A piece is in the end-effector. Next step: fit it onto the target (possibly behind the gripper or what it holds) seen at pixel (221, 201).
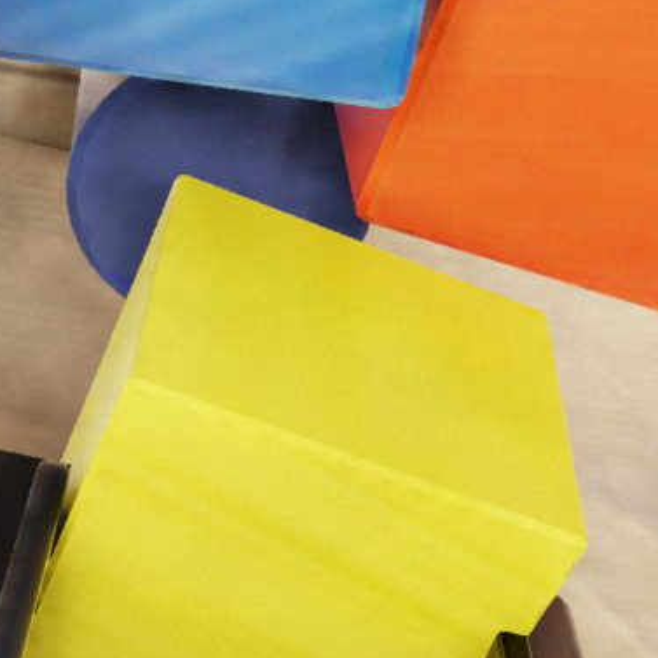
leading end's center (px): (293, 393)
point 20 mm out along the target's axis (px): (227, 310)
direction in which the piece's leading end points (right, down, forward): [0.05, -0.55, 0.83]
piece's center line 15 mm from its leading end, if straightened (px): (305, 512)
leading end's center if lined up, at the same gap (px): (230, 387)
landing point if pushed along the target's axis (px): (273, 206)
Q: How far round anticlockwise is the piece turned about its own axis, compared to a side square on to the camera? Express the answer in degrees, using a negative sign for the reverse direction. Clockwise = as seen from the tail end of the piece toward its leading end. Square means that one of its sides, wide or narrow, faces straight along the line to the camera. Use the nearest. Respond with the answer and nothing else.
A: -18
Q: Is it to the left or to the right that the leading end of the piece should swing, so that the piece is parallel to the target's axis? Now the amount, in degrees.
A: 6° left
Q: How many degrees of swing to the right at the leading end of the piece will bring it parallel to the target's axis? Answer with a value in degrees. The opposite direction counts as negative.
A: -6
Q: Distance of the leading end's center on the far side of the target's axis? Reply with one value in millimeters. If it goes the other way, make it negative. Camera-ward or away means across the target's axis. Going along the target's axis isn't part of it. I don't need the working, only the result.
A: 1.0
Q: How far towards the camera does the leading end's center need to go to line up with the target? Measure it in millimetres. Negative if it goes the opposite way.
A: 1.0
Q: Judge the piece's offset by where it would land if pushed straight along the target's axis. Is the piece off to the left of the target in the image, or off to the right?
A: It's off to the right.
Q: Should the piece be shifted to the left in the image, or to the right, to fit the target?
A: It should be shifted to the left.
